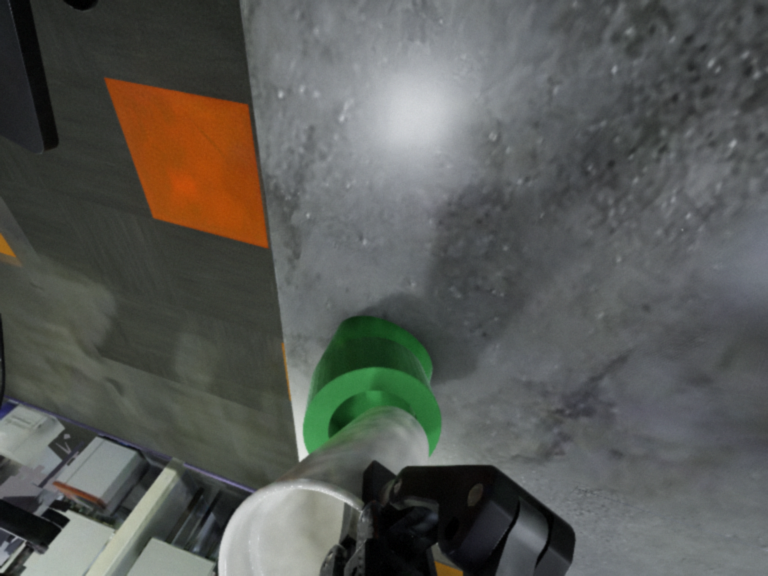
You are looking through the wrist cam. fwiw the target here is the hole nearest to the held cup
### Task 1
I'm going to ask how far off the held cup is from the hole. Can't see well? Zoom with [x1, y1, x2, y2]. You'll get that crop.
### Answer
[210, 256, 530, 576]
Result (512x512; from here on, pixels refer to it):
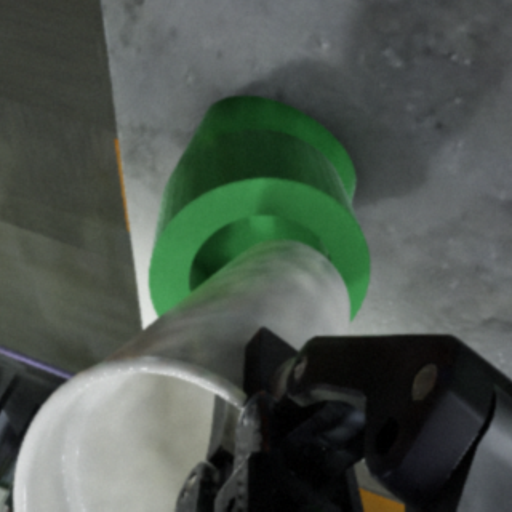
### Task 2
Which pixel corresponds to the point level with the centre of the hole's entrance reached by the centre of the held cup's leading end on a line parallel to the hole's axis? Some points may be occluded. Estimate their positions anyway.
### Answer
[282, 280]
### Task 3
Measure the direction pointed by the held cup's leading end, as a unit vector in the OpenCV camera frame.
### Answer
[0.24, -0.01, 0.97]
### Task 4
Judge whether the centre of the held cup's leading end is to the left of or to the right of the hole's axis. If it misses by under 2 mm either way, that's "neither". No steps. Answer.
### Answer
Right
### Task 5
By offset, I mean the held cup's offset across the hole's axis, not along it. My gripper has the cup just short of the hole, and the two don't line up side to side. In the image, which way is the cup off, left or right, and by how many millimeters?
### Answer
Right, 10.7 mm
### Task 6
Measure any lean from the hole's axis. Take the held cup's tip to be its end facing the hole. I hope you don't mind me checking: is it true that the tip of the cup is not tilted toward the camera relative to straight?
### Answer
Yes
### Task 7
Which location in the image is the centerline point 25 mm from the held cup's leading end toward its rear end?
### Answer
[273, 325]
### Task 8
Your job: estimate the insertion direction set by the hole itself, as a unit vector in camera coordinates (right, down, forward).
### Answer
[-0.10, -0.28, 0.95]
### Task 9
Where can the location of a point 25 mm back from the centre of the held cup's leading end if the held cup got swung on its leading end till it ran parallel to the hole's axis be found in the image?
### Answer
[291, 339]
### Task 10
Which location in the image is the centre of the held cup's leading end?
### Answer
[285, 302]
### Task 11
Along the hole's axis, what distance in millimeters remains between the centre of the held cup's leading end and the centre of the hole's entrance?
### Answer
17.8 mm
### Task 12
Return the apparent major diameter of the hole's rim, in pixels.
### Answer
144 px
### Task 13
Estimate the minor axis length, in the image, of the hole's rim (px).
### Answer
121 px
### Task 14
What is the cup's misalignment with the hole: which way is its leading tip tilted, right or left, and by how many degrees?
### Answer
Right, 17 degrees
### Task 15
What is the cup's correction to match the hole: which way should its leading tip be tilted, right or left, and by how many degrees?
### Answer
Left, 17 degrees
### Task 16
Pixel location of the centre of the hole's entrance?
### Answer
[261, 278]
